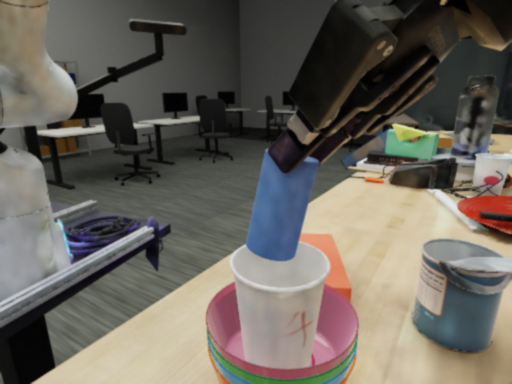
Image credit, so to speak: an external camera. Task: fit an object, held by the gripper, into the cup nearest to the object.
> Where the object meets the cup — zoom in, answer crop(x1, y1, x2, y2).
crop(180, 130, 360, 310)
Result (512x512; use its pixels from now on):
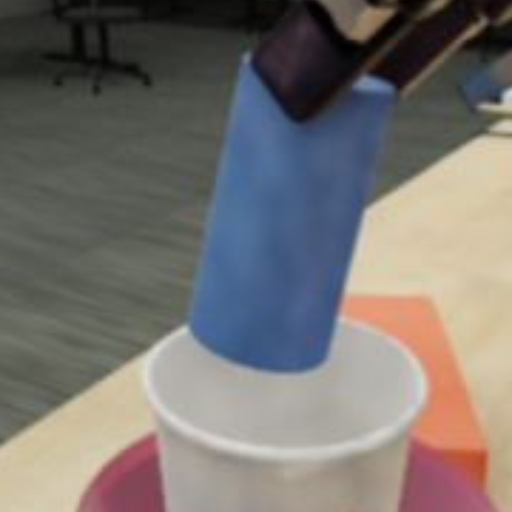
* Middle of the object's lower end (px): [257, 337]
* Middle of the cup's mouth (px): [282, 370]
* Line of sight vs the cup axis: 62 degrees
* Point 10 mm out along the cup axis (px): [283, 336]
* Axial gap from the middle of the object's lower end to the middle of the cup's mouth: 7 mm
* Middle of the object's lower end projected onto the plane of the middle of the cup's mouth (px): [257, 359]
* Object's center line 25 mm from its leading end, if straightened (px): [258, 252]
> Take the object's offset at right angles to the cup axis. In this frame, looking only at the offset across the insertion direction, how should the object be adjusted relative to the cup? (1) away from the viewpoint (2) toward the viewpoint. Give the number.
2
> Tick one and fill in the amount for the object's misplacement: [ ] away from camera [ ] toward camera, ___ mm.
Away from camera, 6 mm
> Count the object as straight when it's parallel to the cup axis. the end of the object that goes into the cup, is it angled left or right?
left
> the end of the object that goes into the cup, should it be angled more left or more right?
right
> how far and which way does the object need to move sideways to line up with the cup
7 mm right
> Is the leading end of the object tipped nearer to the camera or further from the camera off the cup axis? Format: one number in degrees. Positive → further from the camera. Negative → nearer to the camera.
-1
